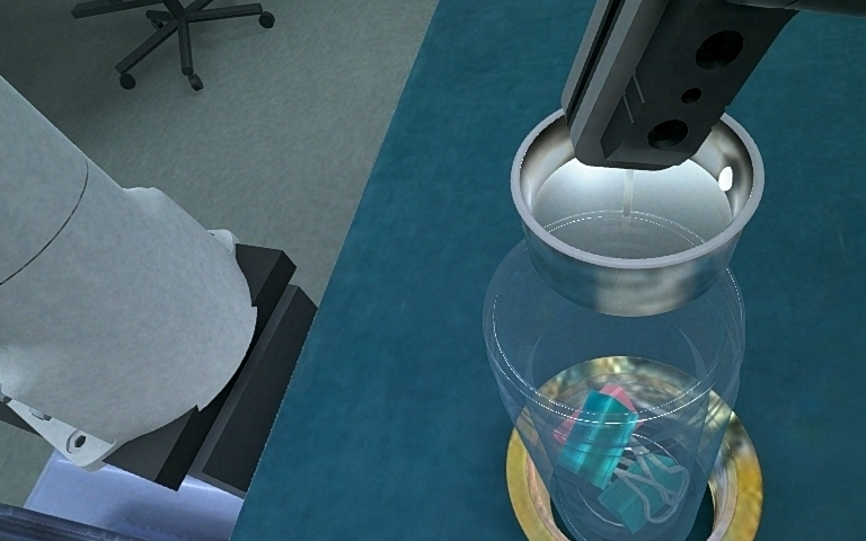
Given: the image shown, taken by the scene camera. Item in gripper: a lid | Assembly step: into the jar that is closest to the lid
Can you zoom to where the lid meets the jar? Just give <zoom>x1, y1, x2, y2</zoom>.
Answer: <zoom>356, 0, 866, 510</zoom>
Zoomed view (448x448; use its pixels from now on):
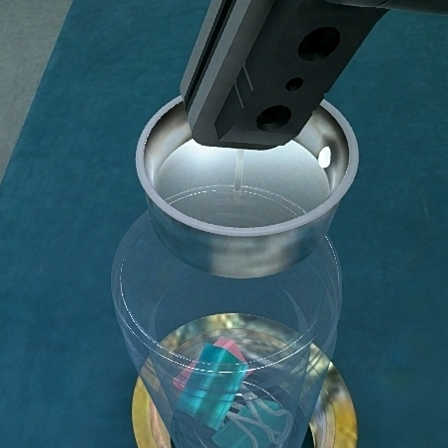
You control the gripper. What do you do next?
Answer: Swing the lid's back end 4 degrees left, pivoting on its leading end. Shift the lid 5.9 mm left and 14.4 mm to the near side. Then slide it straight in.
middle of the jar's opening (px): (218,268)
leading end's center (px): (236,203)
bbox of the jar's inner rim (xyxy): [122, 192, 327, 360]
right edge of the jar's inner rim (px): (326,263)
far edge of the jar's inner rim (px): (214,191)
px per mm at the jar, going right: 3.7
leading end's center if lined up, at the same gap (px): (216,248)
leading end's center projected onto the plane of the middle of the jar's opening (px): (237,224)
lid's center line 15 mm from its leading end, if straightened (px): (235,167)
